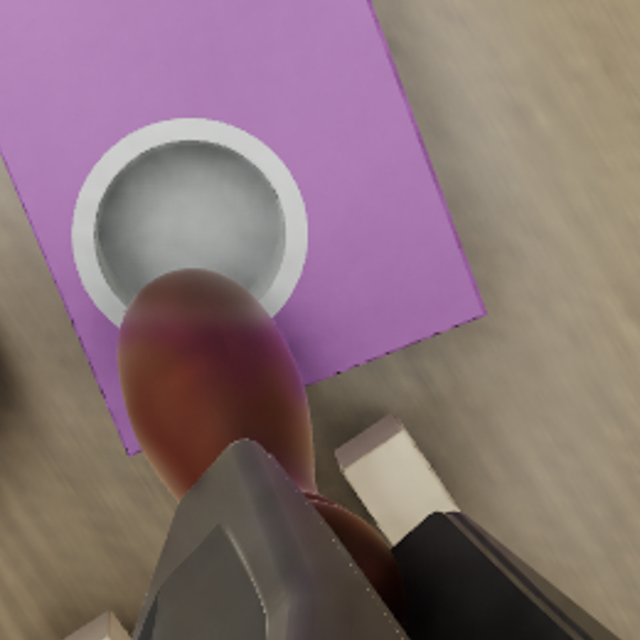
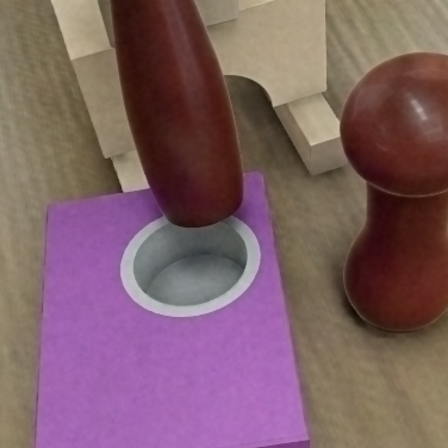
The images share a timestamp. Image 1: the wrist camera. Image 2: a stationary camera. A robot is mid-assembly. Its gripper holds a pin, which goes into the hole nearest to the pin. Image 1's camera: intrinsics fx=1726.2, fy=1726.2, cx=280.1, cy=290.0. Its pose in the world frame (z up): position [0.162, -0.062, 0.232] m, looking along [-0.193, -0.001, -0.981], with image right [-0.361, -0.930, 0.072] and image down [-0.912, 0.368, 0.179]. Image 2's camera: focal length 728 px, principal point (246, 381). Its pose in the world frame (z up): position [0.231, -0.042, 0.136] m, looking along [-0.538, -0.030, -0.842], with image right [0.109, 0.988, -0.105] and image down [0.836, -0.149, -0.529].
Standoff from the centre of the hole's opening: 4 mm
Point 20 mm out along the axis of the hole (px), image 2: (170, 183)
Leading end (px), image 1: (189, 332)
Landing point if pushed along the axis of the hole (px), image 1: (188, 325)
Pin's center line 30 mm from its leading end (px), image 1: (231, 438)
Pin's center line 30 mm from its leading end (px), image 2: (164, 54)
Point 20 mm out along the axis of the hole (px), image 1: (194, 263)
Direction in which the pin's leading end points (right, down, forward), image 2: [0.18, 0.67, 0.72]
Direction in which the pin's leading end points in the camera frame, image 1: [-0.19, -0.33, 0.92]
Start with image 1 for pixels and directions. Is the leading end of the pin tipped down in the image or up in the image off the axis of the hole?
Up
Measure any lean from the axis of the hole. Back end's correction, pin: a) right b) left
b
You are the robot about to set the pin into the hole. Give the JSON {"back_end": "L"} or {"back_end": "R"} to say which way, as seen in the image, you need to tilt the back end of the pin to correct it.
{"back_end": "L"}
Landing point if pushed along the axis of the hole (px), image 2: (206, 220)
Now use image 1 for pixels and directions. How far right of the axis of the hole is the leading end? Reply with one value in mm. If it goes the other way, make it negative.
0
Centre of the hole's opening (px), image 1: (190, 236)
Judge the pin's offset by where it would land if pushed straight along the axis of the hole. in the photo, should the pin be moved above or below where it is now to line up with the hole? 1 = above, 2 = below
1
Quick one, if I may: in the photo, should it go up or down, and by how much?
Up, 11 mm
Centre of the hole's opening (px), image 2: (190, 260)
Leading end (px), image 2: (203, 204)
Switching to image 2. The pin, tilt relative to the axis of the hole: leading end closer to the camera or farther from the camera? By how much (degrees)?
Closer, 11 degrees
